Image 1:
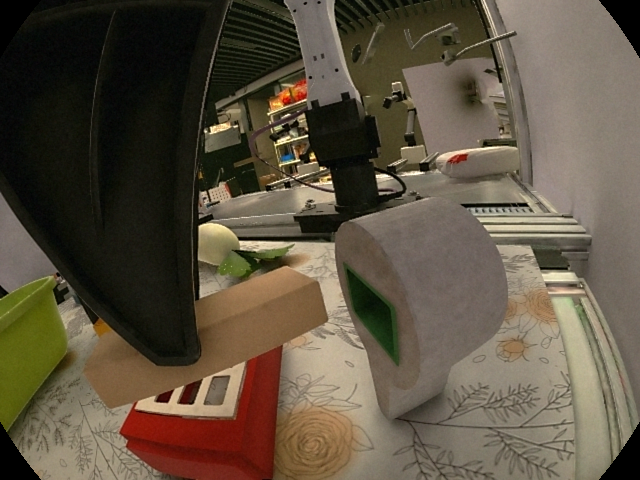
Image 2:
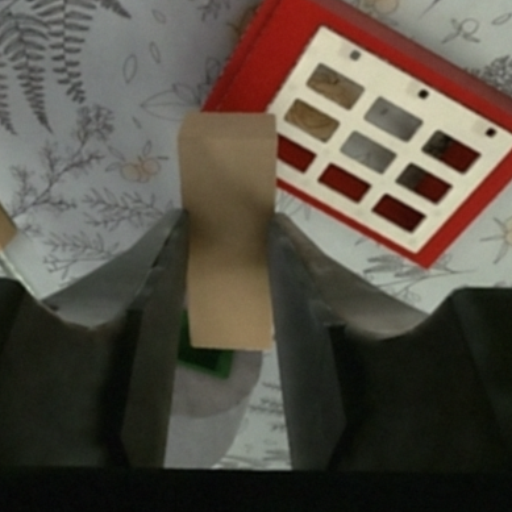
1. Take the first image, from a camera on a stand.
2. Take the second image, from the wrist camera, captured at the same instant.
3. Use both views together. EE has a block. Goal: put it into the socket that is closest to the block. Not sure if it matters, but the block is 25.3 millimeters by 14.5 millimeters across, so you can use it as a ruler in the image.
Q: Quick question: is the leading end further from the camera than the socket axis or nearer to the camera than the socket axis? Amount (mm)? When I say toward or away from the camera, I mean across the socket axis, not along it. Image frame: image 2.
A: 5.2 mm nearer
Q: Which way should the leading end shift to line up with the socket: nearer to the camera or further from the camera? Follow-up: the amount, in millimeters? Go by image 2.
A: 5.2 mm further
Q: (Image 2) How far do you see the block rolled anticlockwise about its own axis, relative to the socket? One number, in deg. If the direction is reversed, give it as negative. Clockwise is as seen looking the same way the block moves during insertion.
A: 5
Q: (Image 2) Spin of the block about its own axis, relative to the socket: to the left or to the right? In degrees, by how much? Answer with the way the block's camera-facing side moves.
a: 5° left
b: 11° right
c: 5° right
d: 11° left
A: c
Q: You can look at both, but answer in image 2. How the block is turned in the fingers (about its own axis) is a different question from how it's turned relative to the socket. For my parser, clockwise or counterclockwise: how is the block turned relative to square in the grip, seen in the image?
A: clockwise
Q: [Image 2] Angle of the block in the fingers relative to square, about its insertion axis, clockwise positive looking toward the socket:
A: +4°
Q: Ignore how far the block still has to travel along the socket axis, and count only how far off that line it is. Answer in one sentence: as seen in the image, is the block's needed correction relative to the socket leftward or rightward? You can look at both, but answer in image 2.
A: Its needed correction is leftward.
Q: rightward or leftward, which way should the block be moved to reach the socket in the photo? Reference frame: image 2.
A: leftward
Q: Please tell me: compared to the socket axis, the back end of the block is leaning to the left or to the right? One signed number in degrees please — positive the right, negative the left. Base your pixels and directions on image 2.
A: -15
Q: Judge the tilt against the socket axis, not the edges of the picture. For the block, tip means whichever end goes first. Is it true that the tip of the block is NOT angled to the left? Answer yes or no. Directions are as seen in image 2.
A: yes
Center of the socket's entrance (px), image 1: (368, 310)
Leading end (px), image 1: (306, 290)
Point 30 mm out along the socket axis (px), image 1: (277, 343)
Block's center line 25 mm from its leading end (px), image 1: (237, 319)
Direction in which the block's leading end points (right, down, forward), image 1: [0.84, -0.31, 0.45]
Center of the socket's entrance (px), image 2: (183, 336)
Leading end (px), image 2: (232, 330)
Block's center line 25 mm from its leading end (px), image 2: (231, 270)
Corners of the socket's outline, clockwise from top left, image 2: (150, 302), (229, 327), (221, 373), (133, 345)
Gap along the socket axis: 15.6 mm
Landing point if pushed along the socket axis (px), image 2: (220, 363)
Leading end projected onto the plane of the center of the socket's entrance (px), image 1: (348, 276)
